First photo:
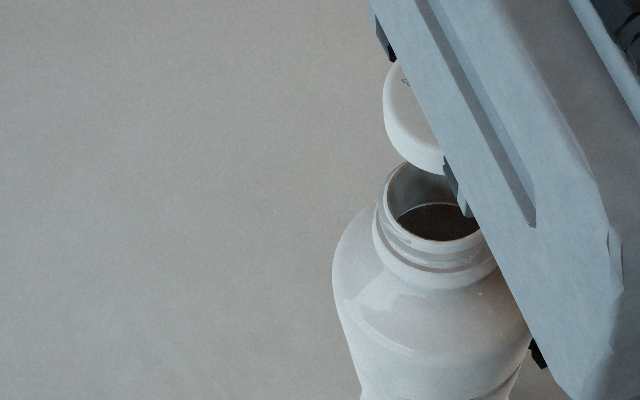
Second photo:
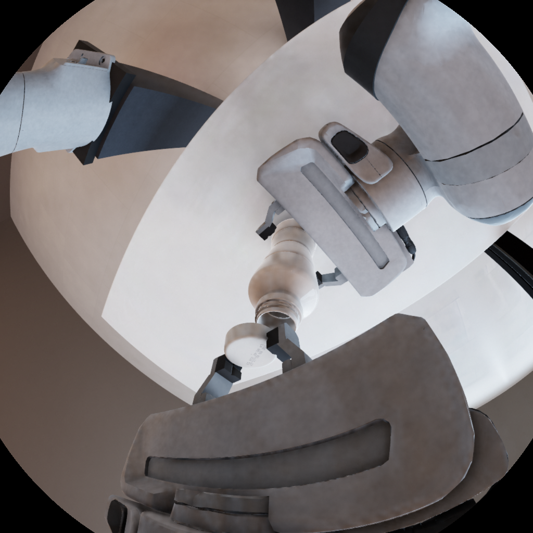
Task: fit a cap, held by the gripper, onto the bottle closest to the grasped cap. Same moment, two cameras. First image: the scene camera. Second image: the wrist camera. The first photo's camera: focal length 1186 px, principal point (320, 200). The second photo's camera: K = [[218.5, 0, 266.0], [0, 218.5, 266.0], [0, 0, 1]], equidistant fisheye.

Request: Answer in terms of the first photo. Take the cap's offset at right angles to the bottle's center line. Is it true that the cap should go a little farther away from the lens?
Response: No
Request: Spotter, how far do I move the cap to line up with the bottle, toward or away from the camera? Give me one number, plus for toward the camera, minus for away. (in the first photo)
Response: +16 mm
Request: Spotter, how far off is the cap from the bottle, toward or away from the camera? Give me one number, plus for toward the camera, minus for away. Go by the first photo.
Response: -16 mm
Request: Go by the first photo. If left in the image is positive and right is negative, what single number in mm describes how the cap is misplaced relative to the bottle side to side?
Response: -2 mm
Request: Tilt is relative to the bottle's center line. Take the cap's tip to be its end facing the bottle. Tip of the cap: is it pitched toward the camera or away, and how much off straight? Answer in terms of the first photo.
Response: Away, 13°
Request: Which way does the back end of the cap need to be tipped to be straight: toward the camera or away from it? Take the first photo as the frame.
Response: The back end needs to be tipped away from the camera.
